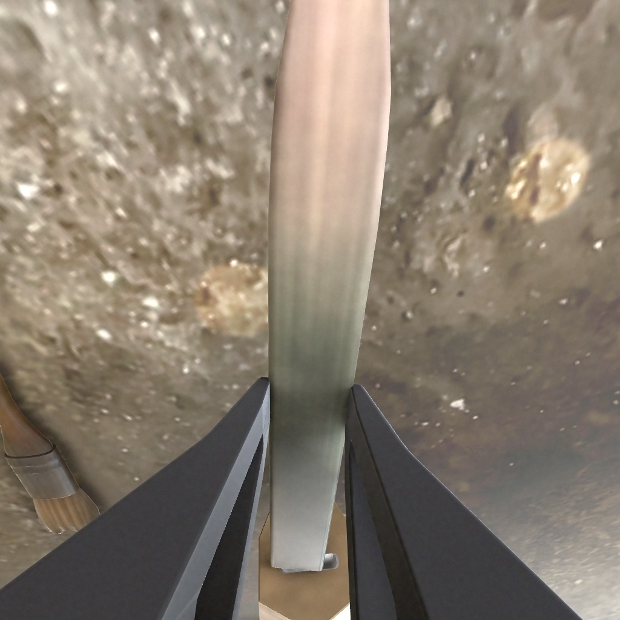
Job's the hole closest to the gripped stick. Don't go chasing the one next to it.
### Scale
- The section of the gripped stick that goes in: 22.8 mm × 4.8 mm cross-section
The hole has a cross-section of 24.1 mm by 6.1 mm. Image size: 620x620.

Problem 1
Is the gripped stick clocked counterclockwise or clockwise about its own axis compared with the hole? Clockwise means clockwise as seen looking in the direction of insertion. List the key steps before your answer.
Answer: Across its leading end, its midline runs from (270, 563) to (322, 567)
Matched to the hole, that would run from (270, 567) to (322, 562)
So it's rolled about 9° clockwise
=> clockwise
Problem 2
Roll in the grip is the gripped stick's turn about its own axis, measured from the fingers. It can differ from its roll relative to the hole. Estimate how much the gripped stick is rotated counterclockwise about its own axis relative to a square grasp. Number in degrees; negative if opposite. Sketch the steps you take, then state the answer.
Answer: Across its leading end, its midline runs from (270, 563) to (322, 567)
Square in the fingers, that would run from (270, 563) to (322, 567)
So it's rolled about 0°
=> 0
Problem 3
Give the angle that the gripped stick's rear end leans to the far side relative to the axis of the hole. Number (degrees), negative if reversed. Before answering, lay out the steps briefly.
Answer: Leading end at (296, 565)
50 mm back along its center line: (301, 506)
If it were straight, that would be at (300, 497)
The difference has a component of 8.1 px to the near side
At about 2.6 px/mm, that's 8.1 / 2.6 = 3.1 mm
Its rear end leans asin(3.1 / 50) = 4° that way, so its leading end points to the far side
=> -4
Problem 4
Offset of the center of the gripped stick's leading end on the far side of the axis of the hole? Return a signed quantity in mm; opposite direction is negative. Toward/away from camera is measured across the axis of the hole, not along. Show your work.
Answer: Leading end at (296, 565), hole at (309, 562)
Gap along the axis ≈ 1.3 mm
Pushed straight in, it lands at (296, 566)
Its miss has a component of 4.7 px to the near side
Scale that way ≈ 2.46 px/mm
Offset = 4.7 / 2.46 = 1.9 mm
=> -1.9
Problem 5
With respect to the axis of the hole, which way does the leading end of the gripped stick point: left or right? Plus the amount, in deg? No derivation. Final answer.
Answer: 1° left
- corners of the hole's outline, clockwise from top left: (281, 557), (335, 553), (337, 567), (282, 572)
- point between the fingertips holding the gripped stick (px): (309, 397)
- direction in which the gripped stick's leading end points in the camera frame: [-0.05, 0.80, 0.60]
